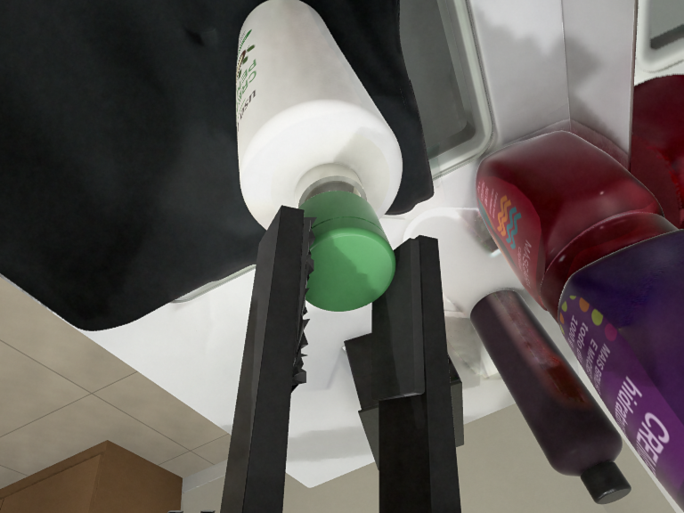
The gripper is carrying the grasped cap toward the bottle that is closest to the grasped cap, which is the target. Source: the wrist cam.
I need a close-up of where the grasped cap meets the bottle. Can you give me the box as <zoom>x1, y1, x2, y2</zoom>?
<zoom>220, 130, 400, 310</zoom>
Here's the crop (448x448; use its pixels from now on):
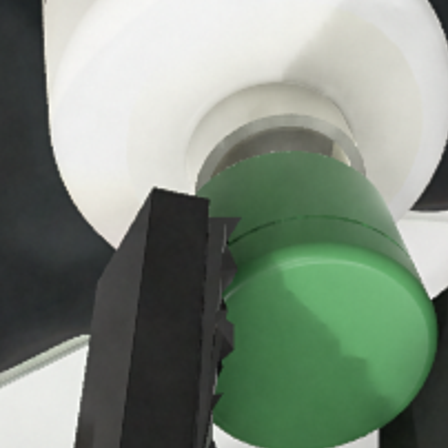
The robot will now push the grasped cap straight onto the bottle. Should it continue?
No. Swing the grasped cap's rear end 5 degrees farther from the camera, pivoting on its leading end. Move the grasped cap 3 mm right. Then push it straight on.
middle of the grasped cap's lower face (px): [283, 252]
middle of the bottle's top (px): [281, 190]
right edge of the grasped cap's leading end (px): [391, 217]
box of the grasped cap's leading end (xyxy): [169, 149, 393, 343]
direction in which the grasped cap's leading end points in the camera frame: [-0.17, -0.57, 0.80]
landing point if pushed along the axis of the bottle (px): [265, 196]
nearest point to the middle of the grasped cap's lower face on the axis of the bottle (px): [299, 245]
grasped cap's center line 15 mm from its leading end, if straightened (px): [304, 319]
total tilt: 5 degrees
